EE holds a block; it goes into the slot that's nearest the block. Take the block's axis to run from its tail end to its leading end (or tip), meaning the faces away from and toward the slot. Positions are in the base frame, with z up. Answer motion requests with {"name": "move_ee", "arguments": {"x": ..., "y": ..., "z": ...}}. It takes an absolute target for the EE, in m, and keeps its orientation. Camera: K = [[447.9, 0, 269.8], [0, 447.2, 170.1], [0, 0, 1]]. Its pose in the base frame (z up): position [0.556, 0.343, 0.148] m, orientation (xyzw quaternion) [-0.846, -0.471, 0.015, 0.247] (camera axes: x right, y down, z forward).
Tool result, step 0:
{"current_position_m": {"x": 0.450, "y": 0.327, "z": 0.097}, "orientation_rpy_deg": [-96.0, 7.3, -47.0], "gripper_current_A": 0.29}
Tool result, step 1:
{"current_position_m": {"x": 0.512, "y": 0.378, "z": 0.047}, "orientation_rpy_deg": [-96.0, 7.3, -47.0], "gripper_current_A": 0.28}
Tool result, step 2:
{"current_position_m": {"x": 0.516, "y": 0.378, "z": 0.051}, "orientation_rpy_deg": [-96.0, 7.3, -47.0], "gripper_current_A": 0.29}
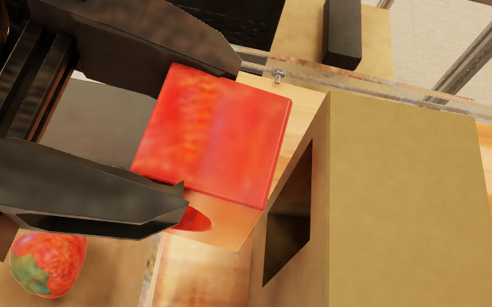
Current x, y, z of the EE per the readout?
{"x": 0.516, "y": 0.378, "z": 0.051}
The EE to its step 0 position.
{"name": "move_ee", "arguments": {"x": 0.450, "y": 0.327, "z": 0.097}}
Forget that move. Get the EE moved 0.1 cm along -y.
{"name": "move_ee", "arguments": {"x": 0.516, "y": 0.377, "z": 0.051}}
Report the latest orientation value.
[-96.0, 7.3, -47.0]
